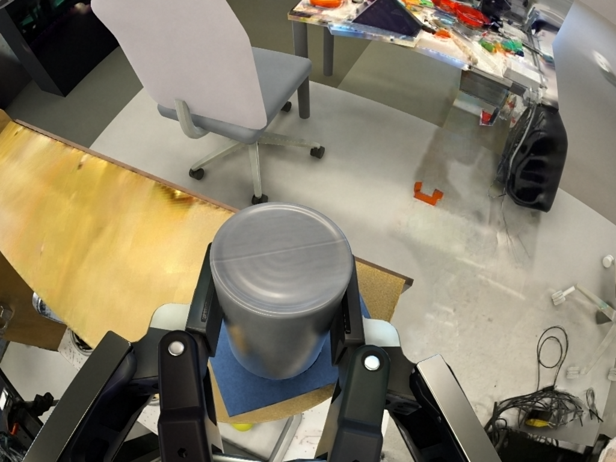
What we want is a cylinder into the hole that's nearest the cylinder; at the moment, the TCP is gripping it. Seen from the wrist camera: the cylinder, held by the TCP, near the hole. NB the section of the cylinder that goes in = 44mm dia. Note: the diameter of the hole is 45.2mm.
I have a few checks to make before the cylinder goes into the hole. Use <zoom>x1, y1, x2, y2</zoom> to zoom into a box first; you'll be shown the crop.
<zoom>120, 222, 360, 462</zoom>
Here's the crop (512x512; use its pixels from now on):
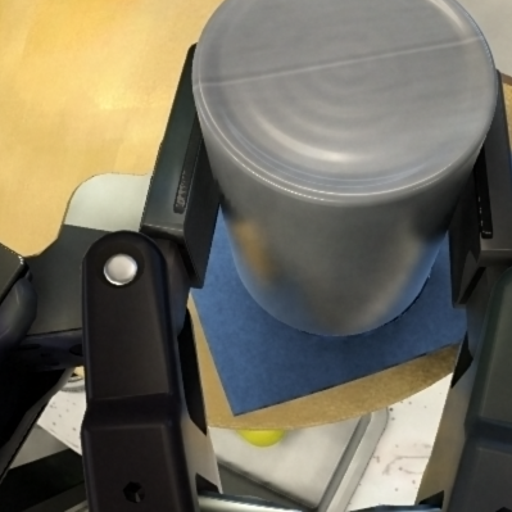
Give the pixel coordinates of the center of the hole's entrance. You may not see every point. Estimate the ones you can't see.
(336, 243)
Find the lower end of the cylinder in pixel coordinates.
(332, 240)
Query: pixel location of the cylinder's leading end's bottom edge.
(331, 337)
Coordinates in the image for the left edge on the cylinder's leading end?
(231, 230)
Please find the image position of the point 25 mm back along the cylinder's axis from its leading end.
(337, 187)
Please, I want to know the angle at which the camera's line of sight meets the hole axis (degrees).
8
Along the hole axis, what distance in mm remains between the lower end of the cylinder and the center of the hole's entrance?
Can't tell exactly when looking along the axis: probably 0 to 16 mm. A side view would settle it.
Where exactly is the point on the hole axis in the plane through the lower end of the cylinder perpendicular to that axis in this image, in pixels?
(331, 239)
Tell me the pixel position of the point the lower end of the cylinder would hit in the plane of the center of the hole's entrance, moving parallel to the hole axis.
(337, 243)
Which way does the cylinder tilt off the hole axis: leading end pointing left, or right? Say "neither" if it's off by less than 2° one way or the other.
left
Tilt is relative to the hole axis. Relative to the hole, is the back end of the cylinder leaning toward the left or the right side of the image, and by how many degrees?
Toward the right side, 9 degrees
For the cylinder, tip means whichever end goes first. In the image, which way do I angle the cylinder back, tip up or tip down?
Tip up
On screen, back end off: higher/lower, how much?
Higher, 19°
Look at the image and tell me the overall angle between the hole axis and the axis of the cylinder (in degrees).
21
